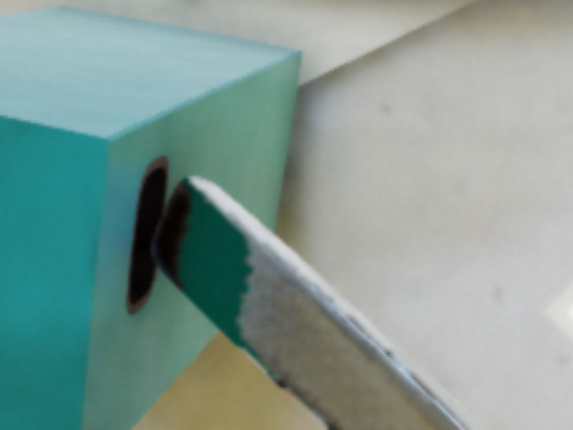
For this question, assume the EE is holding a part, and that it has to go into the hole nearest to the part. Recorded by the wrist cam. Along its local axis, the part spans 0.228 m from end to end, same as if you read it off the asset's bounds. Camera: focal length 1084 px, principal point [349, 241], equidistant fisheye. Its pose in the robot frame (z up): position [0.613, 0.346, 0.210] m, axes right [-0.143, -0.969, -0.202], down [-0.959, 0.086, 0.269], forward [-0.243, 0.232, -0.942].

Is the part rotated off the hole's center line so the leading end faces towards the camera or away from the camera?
away

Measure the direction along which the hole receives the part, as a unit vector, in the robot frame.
[0.32, 0.95, 0.00]

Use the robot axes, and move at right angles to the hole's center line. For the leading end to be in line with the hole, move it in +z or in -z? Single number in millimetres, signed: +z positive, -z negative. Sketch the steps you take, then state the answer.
Move down in the image ≈ 4.1 mm, along [-0.89, 0.30, 0.33]
Move away from the camera ≈ -0.9 mm, along [-0.31, 0.11, -0.94]
z: 4.1 × 0.33 + -0.9 × -0.94 = 2.2 mm
Final answer: 2.2

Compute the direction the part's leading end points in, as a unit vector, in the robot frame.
[0.52, 0.72, -0.46]

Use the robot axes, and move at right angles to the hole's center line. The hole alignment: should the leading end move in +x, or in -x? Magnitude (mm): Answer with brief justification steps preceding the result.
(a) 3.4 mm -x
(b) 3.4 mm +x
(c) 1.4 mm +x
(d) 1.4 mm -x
Move down in the image ≈ 4.1 mm, along [-0.89, 0.30, 0.33]
Move away from the camera ≈ -0.9 mm, along [-0.31, 0.11, -0.94]
x: 4.1 × -0.89 + -0.9 × -0.31 = -3.4 mm
Final answer: a

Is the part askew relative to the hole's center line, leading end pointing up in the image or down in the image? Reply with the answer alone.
up

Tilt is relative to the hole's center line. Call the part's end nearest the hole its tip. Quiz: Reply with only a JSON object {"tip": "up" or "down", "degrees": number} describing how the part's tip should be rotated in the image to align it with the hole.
{"tip": "down", "degrees": 24}
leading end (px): [169, 211]
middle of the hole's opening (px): [147, 236]
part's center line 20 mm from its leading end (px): [261, 297]
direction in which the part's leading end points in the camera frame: [-0.67, -0.56, 0.48]
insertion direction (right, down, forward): [-0.96, -0.23, 0.14]
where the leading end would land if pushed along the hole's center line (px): [156, 207]
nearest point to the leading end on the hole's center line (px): [160, 239]
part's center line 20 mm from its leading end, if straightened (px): [308, 243]
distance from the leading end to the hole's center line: 4.2 mm
